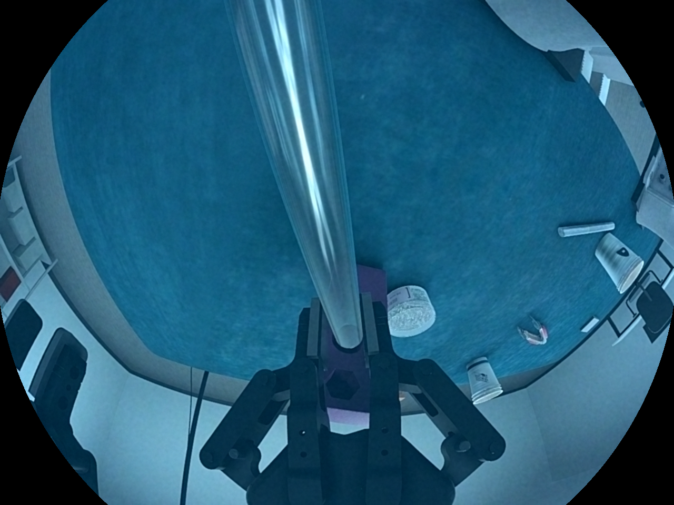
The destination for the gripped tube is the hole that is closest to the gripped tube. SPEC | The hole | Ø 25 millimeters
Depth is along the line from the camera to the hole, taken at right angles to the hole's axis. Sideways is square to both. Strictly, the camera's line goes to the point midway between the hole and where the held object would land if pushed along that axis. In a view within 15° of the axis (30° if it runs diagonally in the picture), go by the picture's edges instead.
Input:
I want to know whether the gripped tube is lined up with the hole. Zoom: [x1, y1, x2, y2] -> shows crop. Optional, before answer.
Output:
[290, 260, 410, 380]
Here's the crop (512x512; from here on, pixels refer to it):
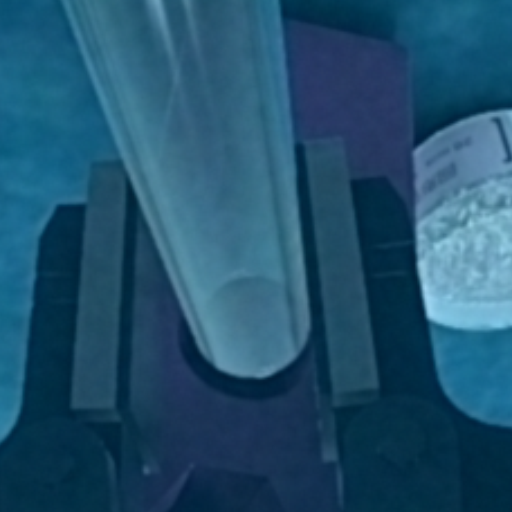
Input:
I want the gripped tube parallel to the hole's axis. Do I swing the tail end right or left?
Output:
right
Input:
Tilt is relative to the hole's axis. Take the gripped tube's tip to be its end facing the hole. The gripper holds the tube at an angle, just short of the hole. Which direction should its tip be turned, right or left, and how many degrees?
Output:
Left, 12 degrees
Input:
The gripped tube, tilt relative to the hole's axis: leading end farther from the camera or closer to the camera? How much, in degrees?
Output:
farther, 19 degrees
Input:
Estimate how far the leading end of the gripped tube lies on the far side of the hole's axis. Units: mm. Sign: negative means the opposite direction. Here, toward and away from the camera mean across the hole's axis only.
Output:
-1
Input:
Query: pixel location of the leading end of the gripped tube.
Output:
(251, 323)
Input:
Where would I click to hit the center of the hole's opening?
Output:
(246, 338)
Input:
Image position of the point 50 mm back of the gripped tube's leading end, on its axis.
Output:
(220, 197)
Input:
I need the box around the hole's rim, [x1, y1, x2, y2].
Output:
[177, 280, 314, 399]
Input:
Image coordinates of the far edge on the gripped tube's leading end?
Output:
(270, 272)
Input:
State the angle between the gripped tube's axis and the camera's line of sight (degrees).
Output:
20 degrees
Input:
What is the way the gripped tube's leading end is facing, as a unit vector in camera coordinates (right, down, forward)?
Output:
[0.12, 0.63, 0.76]
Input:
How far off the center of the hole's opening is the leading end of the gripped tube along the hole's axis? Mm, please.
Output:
6 mm
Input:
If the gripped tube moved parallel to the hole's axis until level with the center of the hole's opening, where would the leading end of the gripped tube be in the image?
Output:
(244, 339)
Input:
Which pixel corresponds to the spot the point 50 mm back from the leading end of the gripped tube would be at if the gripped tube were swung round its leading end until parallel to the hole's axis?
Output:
(334, 133)
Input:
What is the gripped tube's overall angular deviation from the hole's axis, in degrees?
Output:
22 degrees
